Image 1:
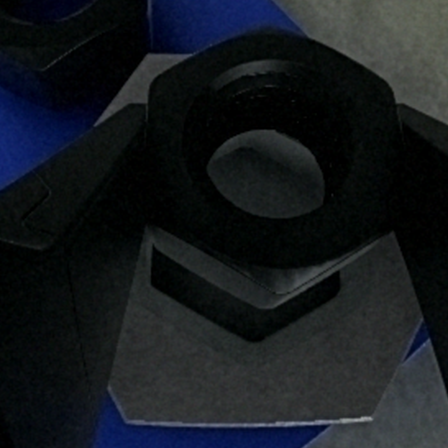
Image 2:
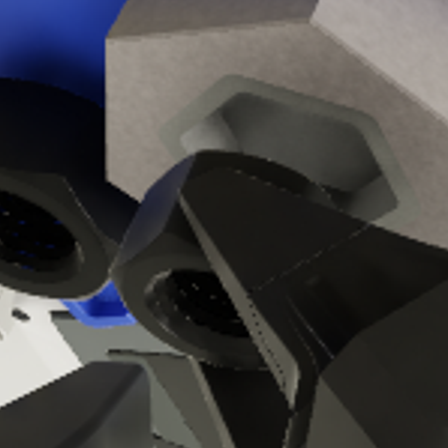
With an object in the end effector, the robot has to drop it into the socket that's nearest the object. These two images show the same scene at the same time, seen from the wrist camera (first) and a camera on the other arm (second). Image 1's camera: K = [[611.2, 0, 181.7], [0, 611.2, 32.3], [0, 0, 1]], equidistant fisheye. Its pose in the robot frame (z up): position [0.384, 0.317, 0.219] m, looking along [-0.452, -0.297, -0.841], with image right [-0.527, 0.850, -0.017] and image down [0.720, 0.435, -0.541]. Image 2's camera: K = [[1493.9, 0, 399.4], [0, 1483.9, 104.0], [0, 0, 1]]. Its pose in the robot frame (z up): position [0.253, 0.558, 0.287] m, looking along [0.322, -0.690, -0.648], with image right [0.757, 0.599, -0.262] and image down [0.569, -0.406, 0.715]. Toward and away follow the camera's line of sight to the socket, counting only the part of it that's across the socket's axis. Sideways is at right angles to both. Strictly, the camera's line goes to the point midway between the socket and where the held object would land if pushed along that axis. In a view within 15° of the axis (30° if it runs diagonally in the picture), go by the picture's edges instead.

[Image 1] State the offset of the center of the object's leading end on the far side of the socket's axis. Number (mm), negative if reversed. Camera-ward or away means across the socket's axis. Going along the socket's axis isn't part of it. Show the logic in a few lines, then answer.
Image 1: leading end at (261, 192), socket at (252, 226)
Image 2: leading end at (254, 213), socket at (289, 171)
Let g be the gap along the axis, d the offset away from image 1's camera, and s the offset to the right in image 1
s ≈ -0.4 mm
In image 1 it looks 6.9 mm out along the axis: 0.27 g + 0.96 d + 0.01 s = 6.9
In image 2 it looks 11.0 mm out along the axis: 0.8 g - 0.1 d - 0.58 s = 11.0
Solving: g = 13.9 mm, d = 3.3 mm
So: +3.3
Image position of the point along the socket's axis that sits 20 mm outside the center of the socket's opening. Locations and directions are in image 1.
(261, 199)
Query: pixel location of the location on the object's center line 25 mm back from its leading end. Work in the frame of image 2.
(216, 307)
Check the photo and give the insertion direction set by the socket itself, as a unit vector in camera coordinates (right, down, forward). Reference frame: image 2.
[0.26, -0.72, 0.65]
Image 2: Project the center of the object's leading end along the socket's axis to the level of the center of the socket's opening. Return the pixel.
(275, 165)
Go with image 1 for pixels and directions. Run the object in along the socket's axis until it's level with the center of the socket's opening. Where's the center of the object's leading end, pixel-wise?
(255, 211)
